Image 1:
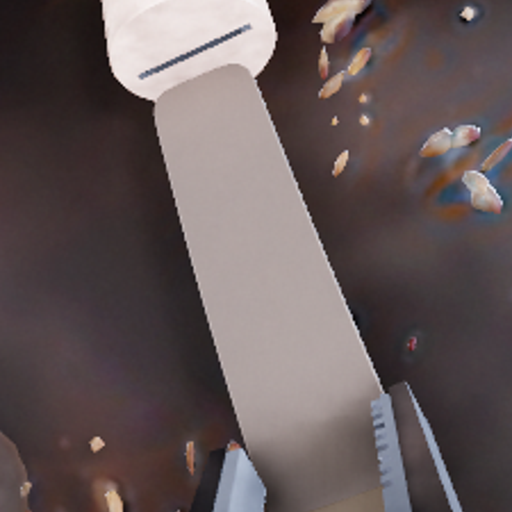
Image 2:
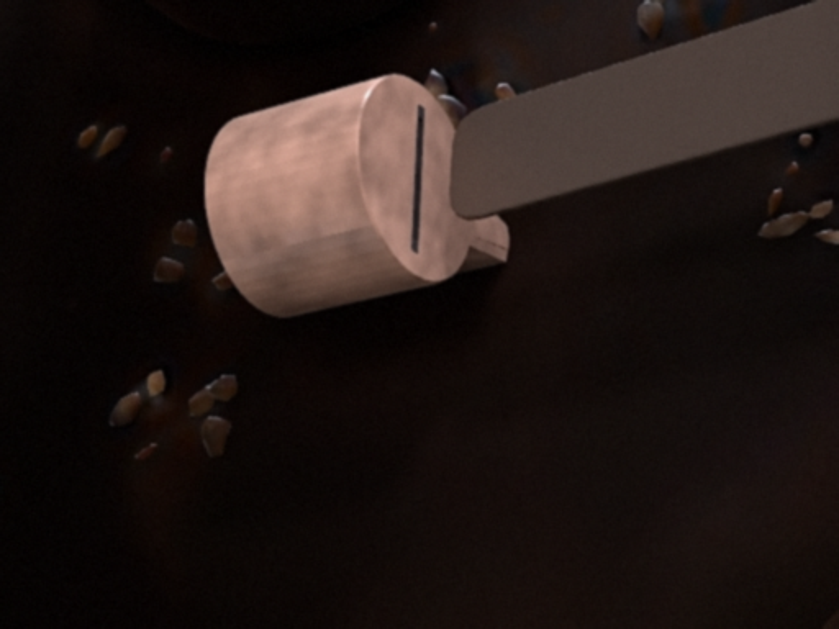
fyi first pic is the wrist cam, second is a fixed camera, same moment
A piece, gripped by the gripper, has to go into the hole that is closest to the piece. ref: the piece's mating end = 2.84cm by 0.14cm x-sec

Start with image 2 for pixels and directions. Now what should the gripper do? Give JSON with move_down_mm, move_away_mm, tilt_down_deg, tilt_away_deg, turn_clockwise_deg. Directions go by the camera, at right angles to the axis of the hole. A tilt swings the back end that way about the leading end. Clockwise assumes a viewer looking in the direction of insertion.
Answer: {"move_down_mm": -0.2, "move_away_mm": 0.7, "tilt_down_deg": 2, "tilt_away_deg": -3, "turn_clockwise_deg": -6}

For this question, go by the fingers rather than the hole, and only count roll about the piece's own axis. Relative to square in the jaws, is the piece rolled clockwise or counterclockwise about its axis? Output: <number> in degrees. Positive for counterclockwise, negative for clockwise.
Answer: -1
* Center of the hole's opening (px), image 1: (193, 52)
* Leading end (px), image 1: (197, 76)
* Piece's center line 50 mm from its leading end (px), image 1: (249, 236)
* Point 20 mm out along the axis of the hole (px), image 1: (207, 109)
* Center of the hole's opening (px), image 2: (418, 178)
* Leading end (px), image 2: (451, 170)
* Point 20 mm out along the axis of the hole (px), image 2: (497, 158)
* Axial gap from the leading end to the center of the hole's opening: 8.9 mm
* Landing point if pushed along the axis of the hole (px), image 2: (416, 179)
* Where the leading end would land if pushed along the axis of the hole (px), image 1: (191, 52)
